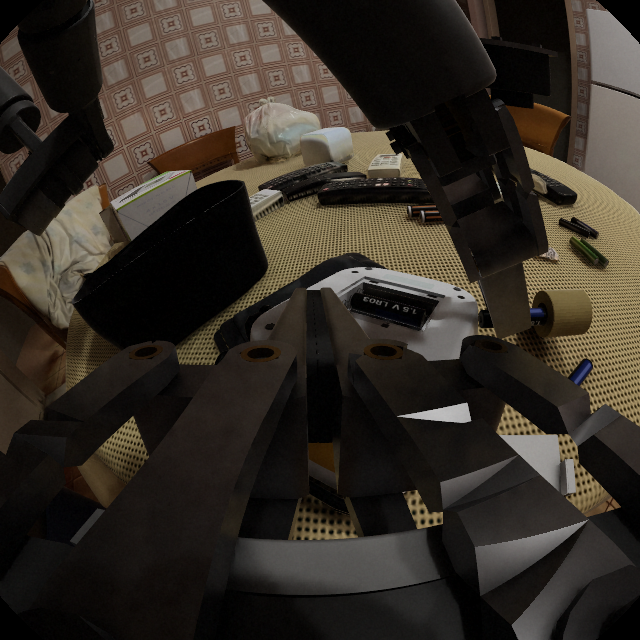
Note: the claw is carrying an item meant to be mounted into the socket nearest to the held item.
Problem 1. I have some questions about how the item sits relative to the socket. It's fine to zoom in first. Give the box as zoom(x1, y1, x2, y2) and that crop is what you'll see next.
zoom(490, 260, 590, 360)
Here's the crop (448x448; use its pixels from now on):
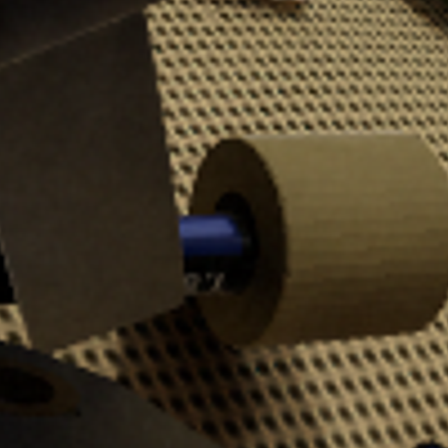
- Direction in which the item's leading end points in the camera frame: [0.98, -0.04, -0.21]
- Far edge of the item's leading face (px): [218, 254]
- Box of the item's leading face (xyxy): [218, 213, 255, 292]
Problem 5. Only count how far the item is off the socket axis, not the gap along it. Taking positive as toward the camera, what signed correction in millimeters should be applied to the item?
-4.2 mm
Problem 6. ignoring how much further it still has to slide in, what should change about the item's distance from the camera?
make it farther
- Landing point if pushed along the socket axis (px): [248, 252]
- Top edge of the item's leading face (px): [234, 213]
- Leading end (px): [236, 253]
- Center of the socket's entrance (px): [233, 242]
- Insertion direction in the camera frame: [0.98, -0.05, -0.22]
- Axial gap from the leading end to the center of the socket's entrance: 2.1 mm
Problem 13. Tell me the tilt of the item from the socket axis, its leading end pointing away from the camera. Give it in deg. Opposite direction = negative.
0.5
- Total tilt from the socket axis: 0.7°
